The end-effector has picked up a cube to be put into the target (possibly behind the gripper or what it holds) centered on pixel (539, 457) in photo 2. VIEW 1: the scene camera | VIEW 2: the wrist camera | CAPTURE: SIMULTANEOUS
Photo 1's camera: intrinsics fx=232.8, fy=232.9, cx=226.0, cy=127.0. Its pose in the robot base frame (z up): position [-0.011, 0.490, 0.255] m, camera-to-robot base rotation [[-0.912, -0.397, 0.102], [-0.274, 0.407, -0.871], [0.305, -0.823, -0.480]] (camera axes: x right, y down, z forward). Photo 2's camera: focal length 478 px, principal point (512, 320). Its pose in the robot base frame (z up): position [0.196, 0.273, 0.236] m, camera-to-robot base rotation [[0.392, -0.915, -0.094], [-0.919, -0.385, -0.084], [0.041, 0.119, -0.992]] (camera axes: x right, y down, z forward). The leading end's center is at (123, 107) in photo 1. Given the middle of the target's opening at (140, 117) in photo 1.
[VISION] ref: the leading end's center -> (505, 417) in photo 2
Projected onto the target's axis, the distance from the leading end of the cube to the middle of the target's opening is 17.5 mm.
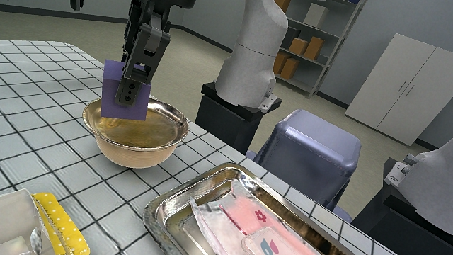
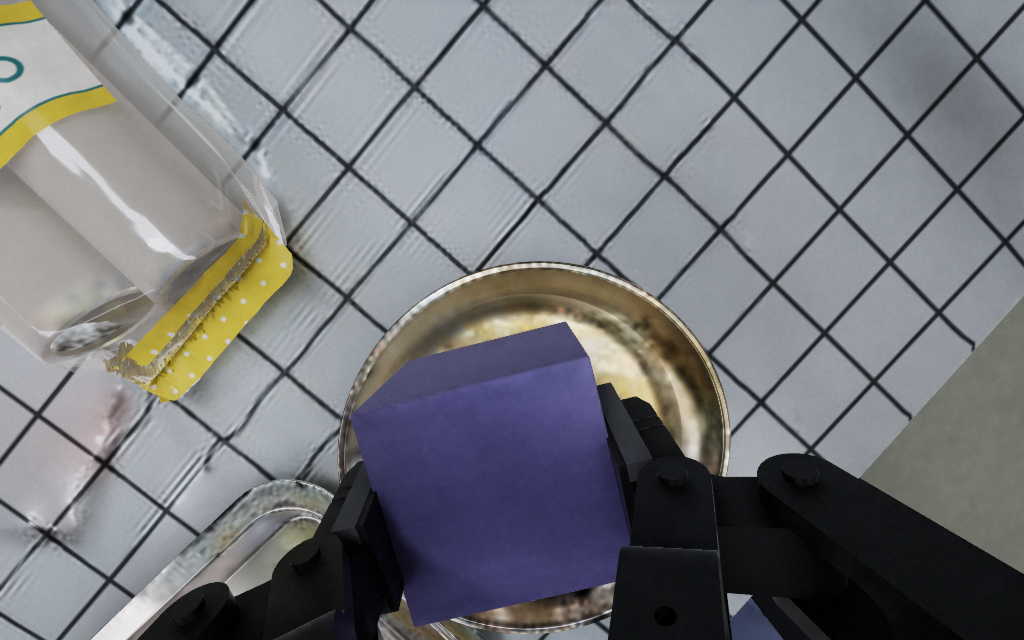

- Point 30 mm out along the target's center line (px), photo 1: (143, 98)
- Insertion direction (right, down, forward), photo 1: [-0.30, 0.82, 0.48]
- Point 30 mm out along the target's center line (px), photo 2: (549, 497)
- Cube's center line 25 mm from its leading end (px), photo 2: (503, 448)
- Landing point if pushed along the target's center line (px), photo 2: (504, 401)
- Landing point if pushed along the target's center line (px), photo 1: (122, 118)
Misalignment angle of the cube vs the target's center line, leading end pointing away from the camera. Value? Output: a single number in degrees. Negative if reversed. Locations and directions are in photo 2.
-1
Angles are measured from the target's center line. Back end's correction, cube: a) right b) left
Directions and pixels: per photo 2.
a
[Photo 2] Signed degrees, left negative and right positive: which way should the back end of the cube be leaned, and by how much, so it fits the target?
+3°
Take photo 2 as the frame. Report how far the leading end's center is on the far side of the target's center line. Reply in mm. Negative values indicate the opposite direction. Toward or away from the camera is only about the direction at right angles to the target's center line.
-23
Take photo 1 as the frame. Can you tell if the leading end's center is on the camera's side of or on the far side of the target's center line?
Camera's side
